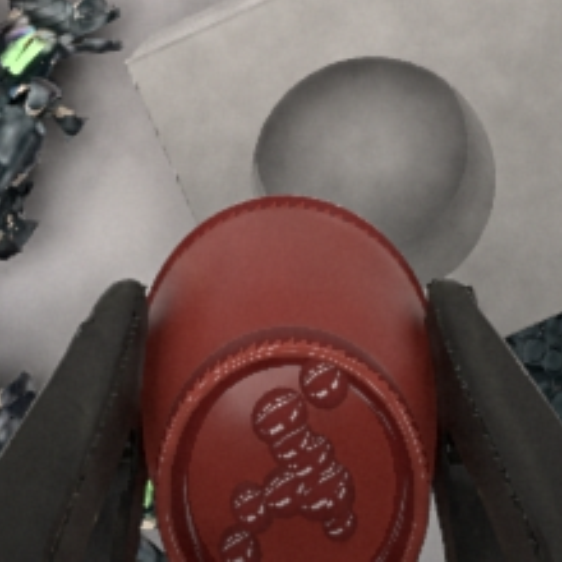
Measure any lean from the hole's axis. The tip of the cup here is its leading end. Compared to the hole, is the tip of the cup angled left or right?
Left.
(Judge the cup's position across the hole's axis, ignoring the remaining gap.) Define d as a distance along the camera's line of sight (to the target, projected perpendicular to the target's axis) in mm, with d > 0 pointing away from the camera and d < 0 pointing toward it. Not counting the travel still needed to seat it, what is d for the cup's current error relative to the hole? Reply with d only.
7.2
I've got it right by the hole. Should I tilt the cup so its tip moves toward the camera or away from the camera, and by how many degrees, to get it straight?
Tip toward the camera, 10°
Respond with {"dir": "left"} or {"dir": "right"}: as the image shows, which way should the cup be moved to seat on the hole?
{"dir": "right"}
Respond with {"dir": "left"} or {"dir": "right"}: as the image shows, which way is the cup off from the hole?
{"dir": "left"}
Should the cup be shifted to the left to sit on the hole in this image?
No
